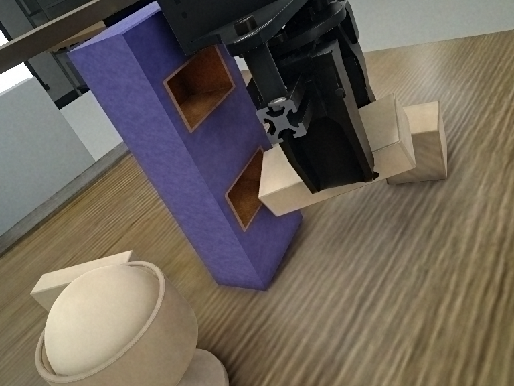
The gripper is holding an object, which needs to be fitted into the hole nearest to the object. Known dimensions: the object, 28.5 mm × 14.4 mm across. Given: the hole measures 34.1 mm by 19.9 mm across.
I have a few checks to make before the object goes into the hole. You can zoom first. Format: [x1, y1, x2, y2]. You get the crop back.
[150, 20, 420, 290]
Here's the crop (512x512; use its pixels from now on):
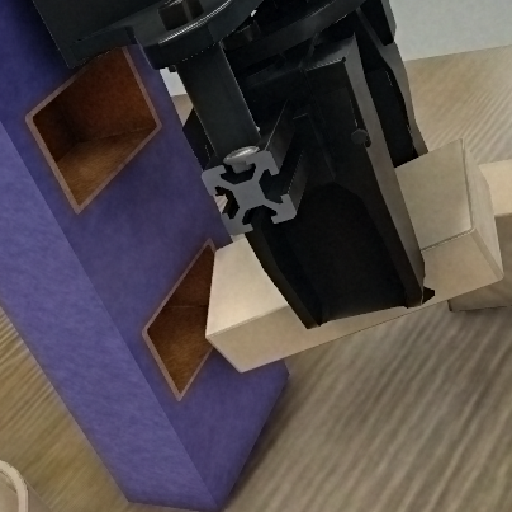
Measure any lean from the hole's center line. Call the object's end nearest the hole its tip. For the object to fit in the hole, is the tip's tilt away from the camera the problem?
No
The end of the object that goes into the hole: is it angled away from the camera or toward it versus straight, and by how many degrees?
Toward the camera, 3°
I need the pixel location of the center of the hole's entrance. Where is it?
[195, 316]
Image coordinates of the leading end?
[226, 310]
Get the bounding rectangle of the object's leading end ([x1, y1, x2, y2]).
[201, 248, 247, 375]
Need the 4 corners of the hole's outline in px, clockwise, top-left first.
[209, 242], [237, 304], [180, 395], [145, 330]
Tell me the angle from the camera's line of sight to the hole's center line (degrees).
55
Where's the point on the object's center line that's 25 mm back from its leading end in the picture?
[321, 271]
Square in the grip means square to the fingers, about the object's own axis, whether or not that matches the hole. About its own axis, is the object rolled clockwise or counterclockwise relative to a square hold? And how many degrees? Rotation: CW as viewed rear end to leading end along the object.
14° counterclockwise
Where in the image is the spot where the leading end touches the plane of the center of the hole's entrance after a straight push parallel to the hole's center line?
[190, 311]
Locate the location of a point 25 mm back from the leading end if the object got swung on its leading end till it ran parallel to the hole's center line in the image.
[325, 306]
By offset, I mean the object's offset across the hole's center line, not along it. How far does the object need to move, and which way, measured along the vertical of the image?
1.2 mm toward the bottom
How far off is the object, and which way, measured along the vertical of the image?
1.2 mm toward the top
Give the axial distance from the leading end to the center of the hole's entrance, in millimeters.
10.2
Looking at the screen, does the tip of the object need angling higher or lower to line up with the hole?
Higher
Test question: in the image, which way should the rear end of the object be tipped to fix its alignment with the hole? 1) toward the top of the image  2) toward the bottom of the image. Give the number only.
2
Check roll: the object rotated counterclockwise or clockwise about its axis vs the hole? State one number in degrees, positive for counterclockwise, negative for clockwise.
+12
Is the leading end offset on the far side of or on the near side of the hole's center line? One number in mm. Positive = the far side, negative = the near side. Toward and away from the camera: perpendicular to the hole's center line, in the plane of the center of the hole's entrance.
-2.1
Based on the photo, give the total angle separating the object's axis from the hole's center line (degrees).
18
